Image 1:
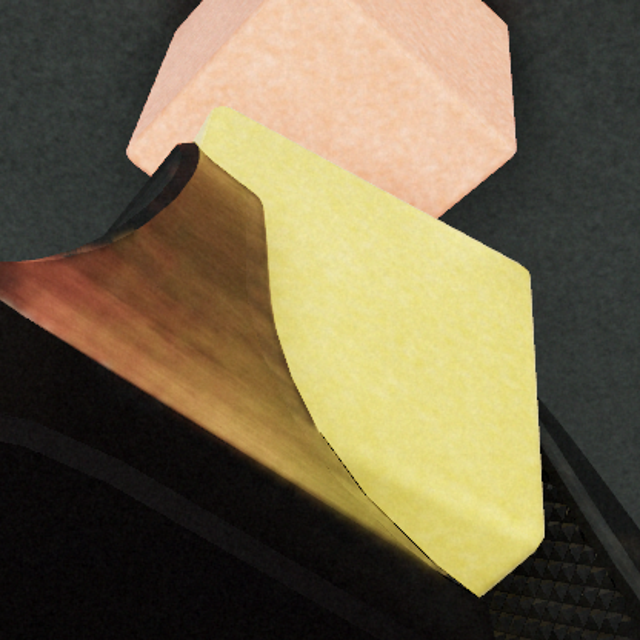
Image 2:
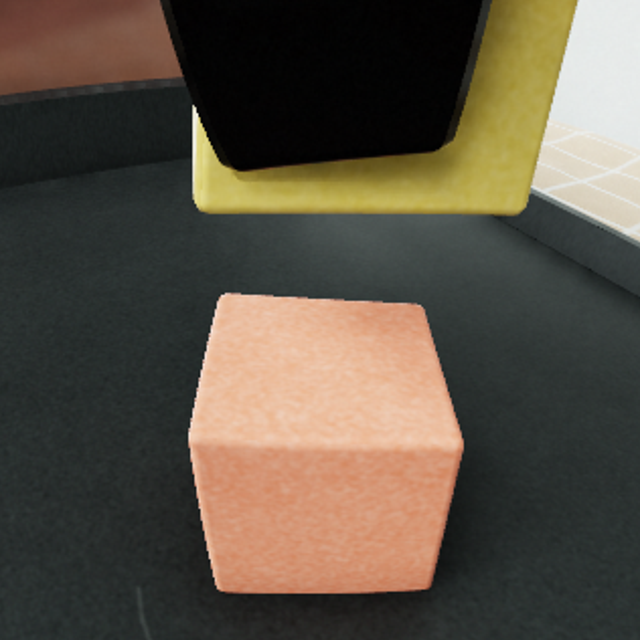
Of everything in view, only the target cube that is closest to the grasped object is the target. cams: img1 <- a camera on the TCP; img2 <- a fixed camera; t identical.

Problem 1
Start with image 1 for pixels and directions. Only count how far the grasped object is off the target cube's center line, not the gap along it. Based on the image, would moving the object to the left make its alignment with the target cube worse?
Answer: No
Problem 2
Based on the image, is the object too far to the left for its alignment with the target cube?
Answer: No
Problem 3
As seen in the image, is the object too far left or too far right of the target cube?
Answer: Too far right
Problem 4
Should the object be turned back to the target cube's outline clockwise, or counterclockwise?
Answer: clockwise
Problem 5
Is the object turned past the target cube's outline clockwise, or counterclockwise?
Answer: counterclockwise
